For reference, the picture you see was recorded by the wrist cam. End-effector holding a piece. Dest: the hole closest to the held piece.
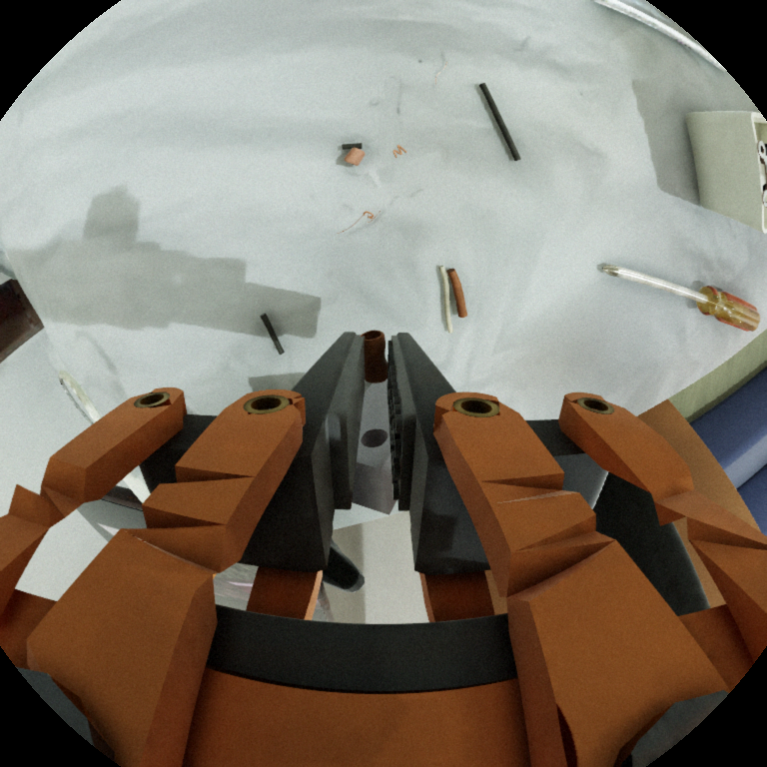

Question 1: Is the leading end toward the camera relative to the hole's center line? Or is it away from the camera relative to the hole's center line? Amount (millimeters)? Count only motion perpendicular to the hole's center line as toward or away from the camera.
4 mm away
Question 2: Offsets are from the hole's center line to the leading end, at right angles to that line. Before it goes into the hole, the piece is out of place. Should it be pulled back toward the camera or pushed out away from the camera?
Pulled back
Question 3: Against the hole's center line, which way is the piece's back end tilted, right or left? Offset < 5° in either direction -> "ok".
ok
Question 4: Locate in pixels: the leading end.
(377, 378)
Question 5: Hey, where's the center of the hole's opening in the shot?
(374, 437)
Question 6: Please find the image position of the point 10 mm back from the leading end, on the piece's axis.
(374, 354)
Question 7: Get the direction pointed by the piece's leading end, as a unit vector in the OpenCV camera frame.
[0.09, 0.81, 0.58]
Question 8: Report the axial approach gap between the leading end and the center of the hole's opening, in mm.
25
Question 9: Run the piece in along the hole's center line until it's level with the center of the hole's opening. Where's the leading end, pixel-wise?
(384, 429)
